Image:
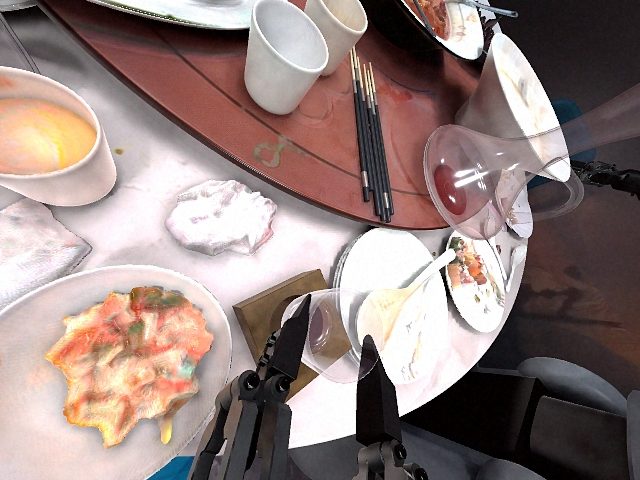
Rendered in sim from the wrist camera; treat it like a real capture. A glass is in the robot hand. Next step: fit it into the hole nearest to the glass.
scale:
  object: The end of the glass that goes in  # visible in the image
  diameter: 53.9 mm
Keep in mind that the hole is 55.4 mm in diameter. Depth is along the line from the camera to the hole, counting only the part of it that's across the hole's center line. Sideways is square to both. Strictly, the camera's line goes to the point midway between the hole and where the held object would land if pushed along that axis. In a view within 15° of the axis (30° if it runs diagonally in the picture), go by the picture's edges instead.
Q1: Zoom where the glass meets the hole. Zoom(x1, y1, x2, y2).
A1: zoom(250, 230, 400, 380)
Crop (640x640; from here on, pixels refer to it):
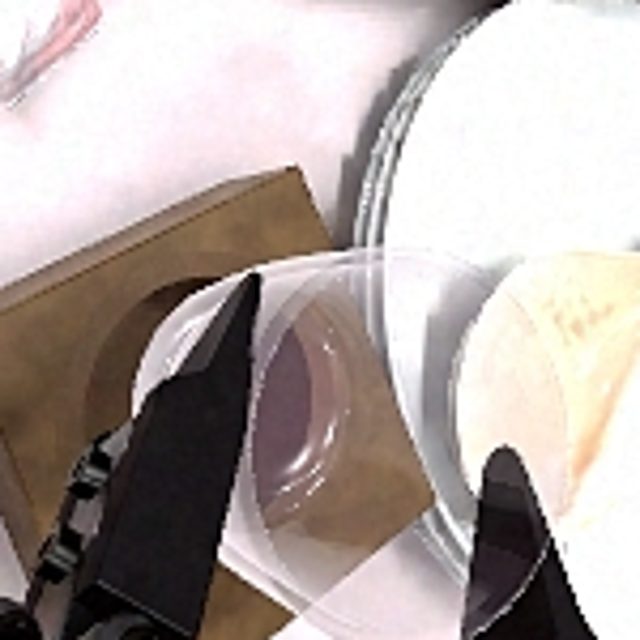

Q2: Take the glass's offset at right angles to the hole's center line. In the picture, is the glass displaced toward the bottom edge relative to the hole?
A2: No

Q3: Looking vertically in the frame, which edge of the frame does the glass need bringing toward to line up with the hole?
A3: The bottom edge

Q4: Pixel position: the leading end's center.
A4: [247, 400]

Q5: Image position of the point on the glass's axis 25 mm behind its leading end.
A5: [295, 411]

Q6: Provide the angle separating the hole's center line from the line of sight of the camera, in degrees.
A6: 25

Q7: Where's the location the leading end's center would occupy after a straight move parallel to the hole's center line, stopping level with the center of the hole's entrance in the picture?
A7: [207, 391]

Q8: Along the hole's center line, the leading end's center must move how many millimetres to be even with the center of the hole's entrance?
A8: 20.0 mm

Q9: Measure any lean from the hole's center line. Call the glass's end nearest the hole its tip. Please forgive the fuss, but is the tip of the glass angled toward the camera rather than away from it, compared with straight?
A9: No

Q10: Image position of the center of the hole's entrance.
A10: [204, 403]

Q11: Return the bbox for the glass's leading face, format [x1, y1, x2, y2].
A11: [130, 278, 352, 530]

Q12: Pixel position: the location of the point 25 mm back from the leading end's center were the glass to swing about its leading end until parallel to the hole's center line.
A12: [307, 413]

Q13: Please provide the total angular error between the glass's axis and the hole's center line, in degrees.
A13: 6
